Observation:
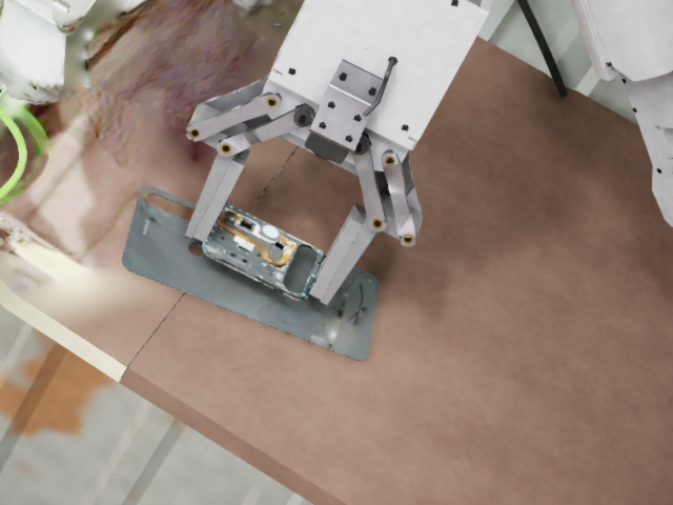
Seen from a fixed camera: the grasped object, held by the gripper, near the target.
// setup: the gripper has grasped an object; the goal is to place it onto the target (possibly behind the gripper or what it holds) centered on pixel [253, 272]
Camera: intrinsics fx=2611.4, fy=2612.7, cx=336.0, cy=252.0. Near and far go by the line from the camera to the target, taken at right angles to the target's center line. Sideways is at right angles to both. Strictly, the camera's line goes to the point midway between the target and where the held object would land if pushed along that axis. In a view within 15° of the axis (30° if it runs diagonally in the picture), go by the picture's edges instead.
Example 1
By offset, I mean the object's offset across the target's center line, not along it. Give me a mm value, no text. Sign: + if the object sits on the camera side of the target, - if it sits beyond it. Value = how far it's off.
-4
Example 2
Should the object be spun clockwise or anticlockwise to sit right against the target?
anticlockwise
